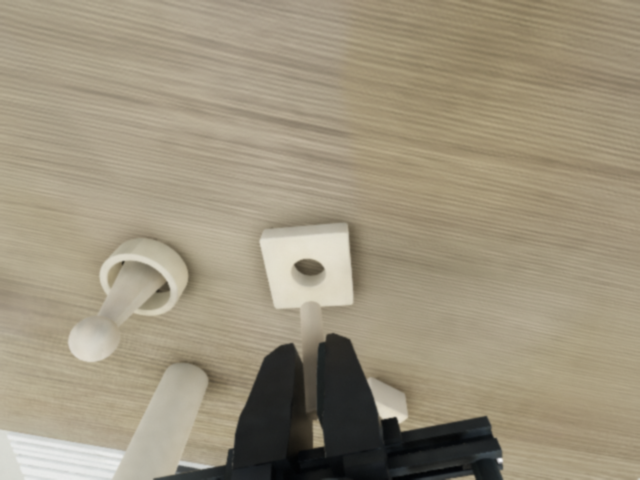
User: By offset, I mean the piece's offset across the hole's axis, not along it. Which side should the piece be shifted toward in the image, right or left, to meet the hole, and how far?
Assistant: Left, 3 mm
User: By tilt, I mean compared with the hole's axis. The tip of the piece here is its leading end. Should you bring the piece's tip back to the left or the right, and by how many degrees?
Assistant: The right, 9.3°
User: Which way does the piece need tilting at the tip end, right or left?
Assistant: Right
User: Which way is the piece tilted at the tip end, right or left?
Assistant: Left
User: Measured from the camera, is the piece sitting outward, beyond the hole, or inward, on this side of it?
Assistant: Inward
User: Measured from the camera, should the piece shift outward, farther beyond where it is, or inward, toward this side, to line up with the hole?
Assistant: Outward
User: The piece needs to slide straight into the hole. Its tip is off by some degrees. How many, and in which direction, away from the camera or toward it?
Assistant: 8.8 degrees, toward the camera.
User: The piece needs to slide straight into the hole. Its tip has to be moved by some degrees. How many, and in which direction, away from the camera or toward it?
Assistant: 8.8 degrees, away from the camera.
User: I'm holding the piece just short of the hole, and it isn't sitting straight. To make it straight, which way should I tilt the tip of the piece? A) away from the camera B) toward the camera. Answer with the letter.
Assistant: A
